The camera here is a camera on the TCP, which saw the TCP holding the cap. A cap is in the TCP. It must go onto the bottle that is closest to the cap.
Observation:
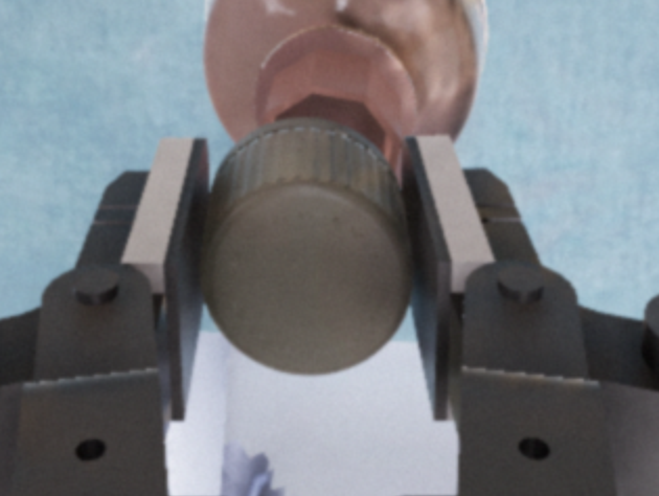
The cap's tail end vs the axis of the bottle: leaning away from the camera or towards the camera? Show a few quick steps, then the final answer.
Leading end at [306, 210]
10 mm back along its center line: [306, 246]
If it were straight, that would be at [301, 247]
The difference has a component of 2.5 px towards the camera
At about 6.11 px/mm, that's 2.5 / 6.11 = 0.4 mm
Its tail end leans asin(0.4 / 10) = 2° that way, so its leading end points away from the camera
Final answer: towards
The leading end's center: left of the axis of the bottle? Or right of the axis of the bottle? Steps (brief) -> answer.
Leading end at [306, 210], bottle at [327, 152]
Gap along the axis ≈ 19.7 mm
Pushed straight on, it lands at [314, 149]
Its miss has a component of 13.5 px left
Scale that way ≈ 5.91 px/mm
Offset = 13.5 / 5.91 = 2.3 mm
Final answer: left
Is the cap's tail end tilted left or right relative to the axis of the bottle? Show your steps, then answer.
Leading end at [306, 210]
10 mm back along its center line: [306, 246]
If it were straight, that would be at [301, 247]
The difference has a component of 4.9 px right
At about 7.04 px/mm, that's 4.9 / 7.04 = 0.7 mm
Its tail end leans asin(0.7 / 10) = 4° that way, so its leading end points left
Final answer: right
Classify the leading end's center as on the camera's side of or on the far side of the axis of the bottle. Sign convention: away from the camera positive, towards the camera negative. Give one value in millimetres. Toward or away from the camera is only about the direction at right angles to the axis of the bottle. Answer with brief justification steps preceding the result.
Leading end at [306, 210], bottle at [327, 152]
Gap along the axis ≈ 19.7 mm
Pushed straight on, it lands at [314, 149]
Its miss has a component of 1.4 px towards the camera
Scale that way ≈ 5.3 px/mm
Offset = 1.4 / 5.3 = 0.3 mm
Final answer: -0.3
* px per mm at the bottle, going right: 5.9
